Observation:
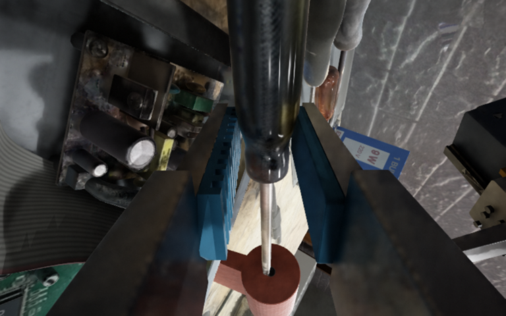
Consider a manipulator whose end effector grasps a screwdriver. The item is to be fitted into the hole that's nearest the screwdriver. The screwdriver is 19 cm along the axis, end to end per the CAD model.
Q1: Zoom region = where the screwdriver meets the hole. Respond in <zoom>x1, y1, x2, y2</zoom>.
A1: <zoom>210, 216, 310, 316</zoom>
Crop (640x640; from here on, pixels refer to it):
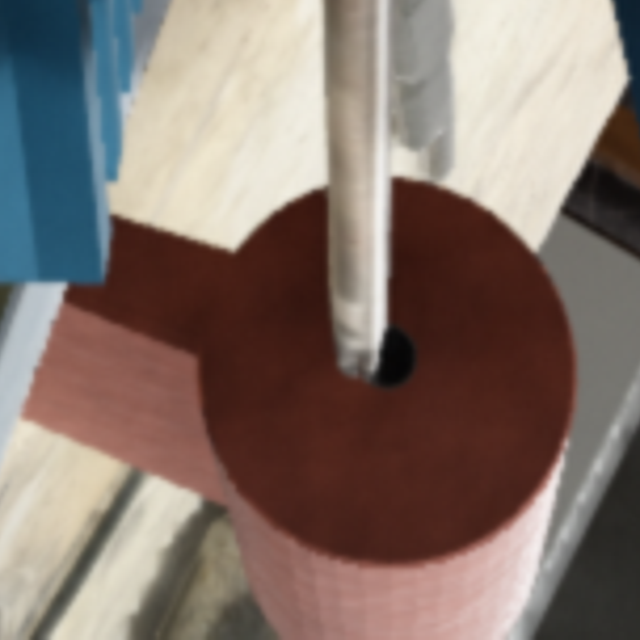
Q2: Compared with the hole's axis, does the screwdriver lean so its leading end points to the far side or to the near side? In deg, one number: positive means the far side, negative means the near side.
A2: -3
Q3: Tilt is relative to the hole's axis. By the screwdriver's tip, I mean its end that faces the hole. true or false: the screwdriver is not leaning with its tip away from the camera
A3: true
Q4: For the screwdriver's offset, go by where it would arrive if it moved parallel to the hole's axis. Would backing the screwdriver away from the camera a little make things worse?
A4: No
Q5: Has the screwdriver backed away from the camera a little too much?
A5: No
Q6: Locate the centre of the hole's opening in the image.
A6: (385, 356)
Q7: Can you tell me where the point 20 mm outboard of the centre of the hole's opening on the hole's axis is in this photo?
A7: (384, 284)
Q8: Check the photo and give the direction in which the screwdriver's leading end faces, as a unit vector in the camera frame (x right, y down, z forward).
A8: [0.03, 0.71, 0.71]
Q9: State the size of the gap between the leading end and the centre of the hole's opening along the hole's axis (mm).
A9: 10.1 mm
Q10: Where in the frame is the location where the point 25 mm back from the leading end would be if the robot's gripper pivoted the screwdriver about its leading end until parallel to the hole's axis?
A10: (354, 275)
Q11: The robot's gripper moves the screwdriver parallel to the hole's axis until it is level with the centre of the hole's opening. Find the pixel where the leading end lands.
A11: (361, 404)
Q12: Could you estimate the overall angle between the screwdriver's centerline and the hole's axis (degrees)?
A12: 3 degrees
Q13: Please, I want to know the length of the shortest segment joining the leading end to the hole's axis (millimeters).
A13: 5.6 mm
